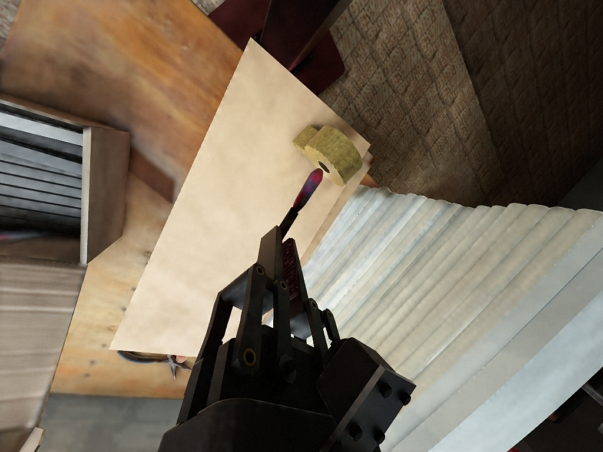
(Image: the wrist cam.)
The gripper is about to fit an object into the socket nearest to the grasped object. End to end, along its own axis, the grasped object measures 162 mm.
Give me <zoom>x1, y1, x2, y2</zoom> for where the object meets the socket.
<zoom>260, 130, 360, 230</zoom>
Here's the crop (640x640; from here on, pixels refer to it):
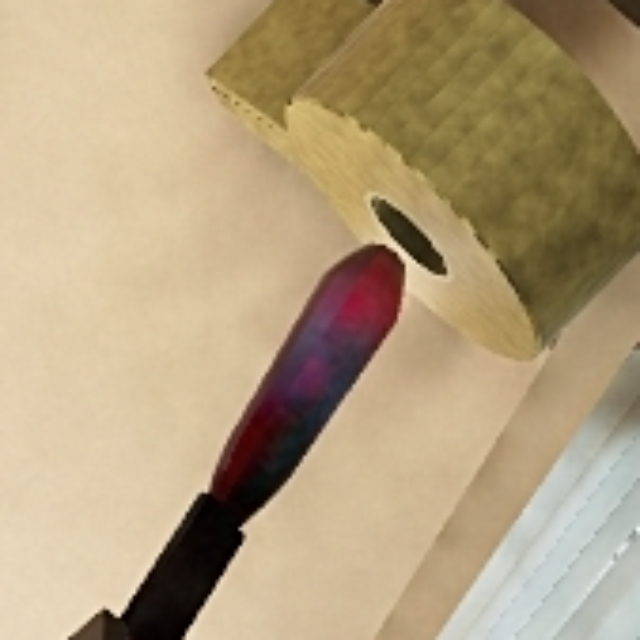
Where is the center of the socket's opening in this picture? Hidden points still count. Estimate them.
(408, 237)
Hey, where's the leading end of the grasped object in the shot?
(382, 262)
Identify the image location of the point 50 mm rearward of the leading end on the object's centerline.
(255, 465)
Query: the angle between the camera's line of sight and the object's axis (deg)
54 degrees
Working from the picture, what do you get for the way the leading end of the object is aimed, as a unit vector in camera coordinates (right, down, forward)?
[0.48, -0.81, 0.34]
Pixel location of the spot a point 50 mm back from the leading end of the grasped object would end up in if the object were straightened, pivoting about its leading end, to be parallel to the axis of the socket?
(198, 452)
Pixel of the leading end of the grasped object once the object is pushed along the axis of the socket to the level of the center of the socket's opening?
(407, 236)
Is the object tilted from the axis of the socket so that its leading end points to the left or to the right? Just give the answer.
left
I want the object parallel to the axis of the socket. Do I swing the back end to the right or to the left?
left
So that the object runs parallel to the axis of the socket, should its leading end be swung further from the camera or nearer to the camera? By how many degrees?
nearer, 24 degrees
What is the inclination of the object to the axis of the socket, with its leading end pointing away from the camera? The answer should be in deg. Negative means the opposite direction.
24
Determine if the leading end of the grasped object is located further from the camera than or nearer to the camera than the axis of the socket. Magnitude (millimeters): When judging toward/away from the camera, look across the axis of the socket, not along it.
Hard to tell from this view: probably between 7 mm nearer and 5 mm further. I'd look again from closer, or from another side.
